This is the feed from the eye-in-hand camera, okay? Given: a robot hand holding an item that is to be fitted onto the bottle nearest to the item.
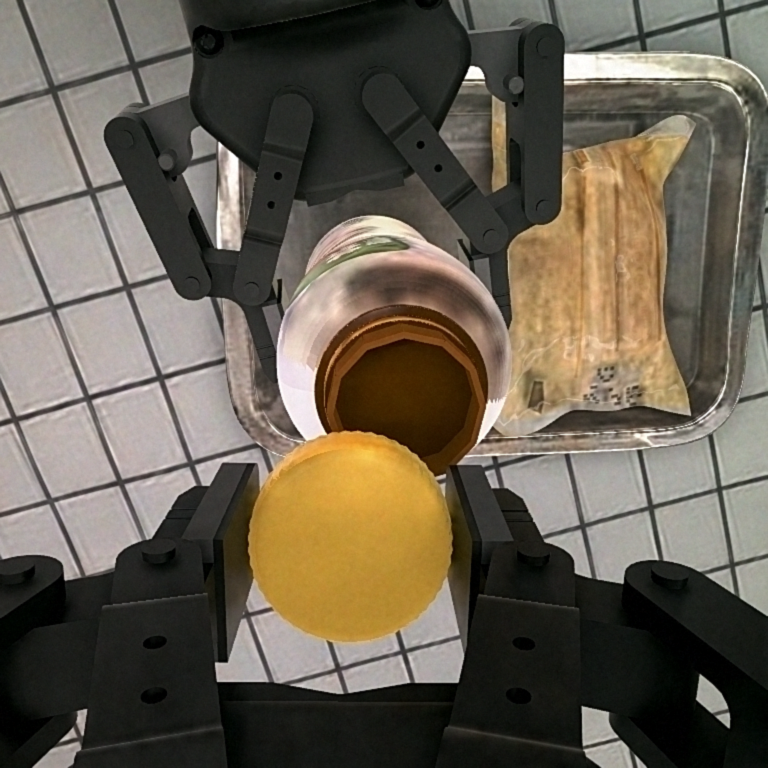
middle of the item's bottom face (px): (351, 526)
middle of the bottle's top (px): (406, 410)
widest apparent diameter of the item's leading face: 195 px
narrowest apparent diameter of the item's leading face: 189 px
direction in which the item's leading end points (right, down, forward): [-0.03, -0.10, 0.99]
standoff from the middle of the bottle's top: 12 mm
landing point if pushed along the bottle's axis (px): (351, 501)
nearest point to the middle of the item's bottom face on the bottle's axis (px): (411, 428)
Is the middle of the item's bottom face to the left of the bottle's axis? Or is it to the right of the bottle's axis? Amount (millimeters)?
left, 14 mm
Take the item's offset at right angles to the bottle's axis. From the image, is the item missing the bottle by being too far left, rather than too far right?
Yes
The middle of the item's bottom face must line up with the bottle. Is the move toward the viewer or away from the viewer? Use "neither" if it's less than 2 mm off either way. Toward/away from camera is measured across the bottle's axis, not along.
toward
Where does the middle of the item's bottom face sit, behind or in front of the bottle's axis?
behind
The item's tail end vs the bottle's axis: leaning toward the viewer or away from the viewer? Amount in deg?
toward, 9°
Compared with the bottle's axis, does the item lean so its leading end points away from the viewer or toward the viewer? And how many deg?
away, 9°
